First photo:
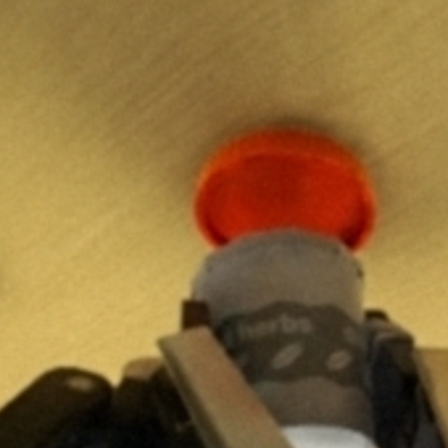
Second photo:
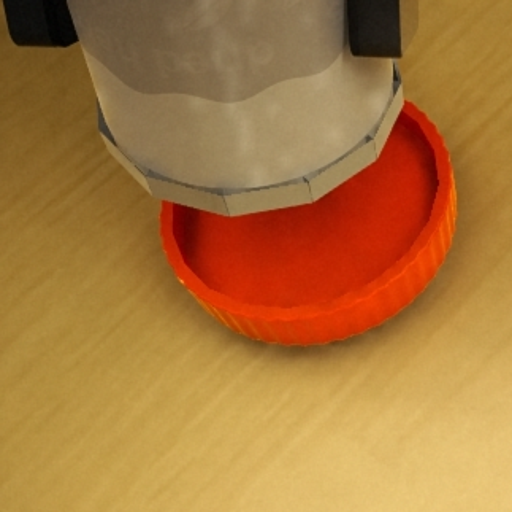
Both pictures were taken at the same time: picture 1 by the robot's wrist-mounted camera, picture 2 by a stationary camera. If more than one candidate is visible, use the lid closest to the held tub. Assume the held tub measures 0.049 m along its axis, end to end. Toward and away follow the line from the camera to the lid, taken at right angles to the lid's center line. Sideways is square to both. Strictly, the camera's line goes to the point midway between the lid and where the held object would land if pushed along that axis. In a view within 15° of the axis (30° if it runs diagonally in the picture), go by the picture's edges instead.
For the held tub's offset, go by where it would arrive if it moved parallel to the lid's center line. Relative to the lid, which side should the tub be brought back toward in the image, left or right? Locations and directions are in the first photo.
Right
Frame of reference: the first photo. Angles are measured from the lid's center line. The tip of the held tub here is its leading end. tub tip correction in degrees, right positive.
7.6
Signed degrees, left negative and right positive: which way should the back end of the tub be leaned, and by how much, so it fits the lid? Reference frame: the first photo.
-7.6°
